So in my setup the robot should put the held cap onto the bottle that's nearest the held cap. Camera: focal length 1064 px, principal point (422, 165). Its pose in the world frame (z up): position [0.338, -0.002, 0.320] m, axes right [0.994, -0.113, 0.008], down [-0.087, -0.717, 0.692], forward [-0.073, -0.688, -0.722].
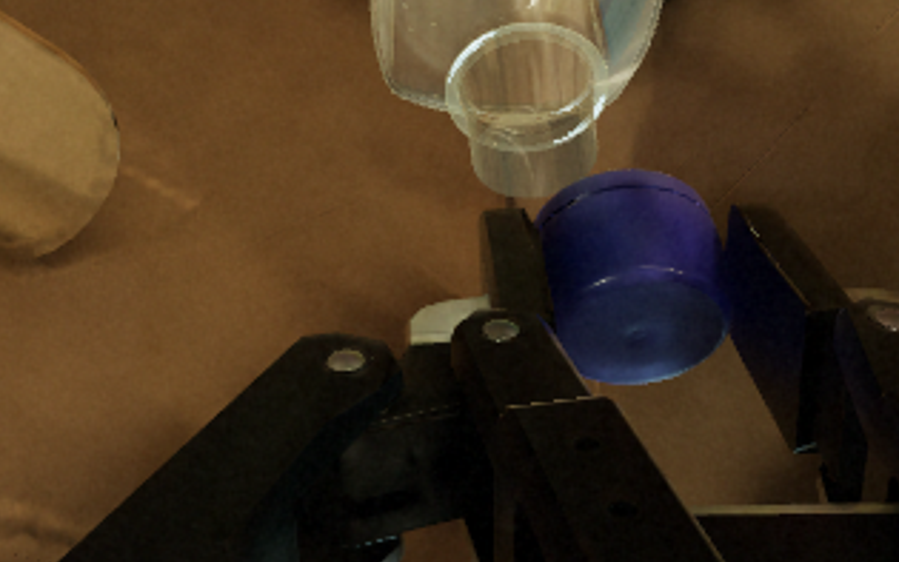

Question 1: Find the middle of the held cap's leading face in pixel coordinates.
(619, 230)

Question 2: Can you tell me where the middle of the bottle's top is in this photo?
(534, 156)

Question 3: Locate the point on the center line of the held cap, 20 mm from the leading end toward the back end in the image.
(637, 325)

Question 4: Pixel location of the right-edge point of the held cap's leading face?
(710, 217)

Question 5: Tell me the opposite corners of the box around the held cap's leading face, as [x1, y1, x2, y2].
[530, 165, 710, 288]

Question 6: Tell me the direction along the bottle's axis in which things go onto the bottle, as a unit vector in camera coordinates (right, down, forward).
[-0.01, -0.69, 0.72]

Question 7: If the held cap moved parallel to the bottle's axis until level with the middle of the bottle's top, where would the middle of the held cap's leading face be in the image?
(602, 144)

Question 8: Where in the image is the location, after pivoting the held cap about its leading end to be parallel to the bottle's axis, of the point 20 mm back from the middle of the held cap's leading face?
(637, 326)

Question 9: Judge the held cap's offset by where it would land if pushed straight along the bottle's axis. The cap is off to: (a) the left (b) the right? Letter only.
b

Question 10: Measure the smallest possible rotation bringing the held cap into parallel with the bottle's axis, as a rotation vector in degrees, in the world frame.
[1, 0, 0]

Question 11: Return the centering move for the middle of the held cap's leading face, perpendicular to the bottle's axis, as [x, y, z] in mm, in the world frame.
[-12.4, -1.3, 0.0]

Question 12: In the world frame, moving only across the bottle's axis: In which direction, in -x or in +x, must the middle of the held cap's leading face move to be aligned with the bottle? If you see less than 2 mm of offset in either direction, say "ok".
-x

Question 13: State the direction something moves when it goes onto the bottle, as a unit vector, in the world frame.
[0.00, 0.00, -1.00]

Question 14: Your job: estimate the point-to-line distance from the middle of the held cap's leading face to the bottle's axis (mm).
12.4 mm
